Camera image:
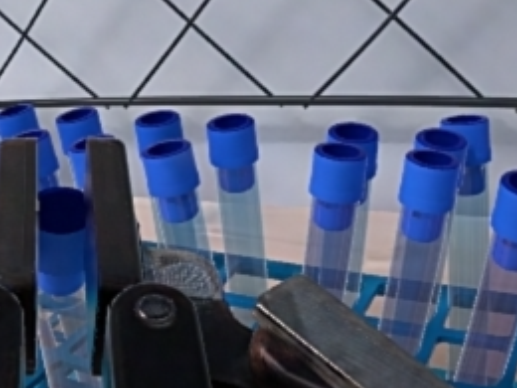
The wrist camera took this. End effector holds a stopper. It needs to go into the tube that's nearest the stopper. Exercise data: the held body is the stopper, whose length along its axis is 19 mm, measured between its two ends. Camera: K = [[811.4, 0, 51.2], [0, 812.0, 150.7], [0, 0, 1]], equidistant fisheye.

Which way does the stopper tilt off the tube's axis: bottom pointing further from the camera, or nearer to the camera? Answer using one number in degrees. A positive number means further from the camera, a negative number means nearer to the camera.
19.6
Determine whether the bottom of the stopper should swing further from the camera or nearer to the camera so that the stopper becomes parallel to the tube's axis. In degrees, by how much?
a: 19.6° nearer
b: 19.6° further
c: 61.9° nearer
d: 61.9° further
a
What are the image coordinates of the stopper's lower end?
(60,280)
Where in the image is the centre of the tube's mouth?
(60,296)
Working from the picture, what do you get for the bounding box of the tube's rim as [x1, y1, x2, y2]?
[36, 284, 85, 309]
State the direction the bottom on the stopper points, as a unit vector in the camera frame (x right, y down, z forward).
[0.00, 0.79, 0.61]
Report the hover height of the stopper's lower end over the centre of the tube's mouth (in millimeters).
3.9
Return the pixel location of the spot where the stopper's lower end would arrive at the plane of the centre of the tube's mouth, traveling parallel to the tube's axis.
(63,297)
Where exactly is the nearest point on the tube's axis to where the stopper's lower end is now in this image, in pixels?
(57,279)
